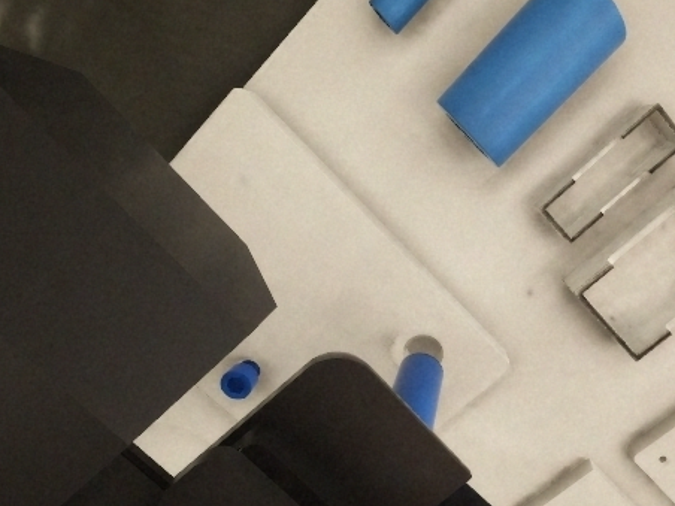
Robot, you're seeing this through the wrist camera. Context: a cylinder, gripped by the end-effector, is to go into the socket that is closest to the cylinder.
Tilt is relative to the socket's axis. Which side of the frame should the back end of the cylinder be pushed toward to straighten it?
Right
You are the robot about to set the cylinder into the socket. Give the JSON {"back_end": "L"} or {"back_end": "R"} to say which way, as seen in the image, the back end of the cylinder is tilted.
{"back_end": "L"}
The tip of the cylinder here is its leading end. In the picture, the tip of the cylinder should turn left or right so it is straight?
left
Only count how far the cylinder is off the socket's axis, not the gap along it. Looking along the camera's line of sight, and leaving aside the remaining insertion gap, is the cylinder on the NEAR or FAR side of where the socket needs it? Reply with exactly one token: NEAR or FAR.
NEAR
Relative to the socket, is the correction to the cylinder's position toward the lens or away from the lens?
Away from the lens
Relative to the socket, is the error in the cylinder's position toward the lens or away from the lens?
Toward the lens
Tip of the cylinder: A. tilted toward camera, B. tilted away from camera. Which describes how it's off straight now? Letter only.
A
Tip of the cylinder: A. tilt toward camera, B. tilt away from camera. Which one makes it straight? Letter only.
B
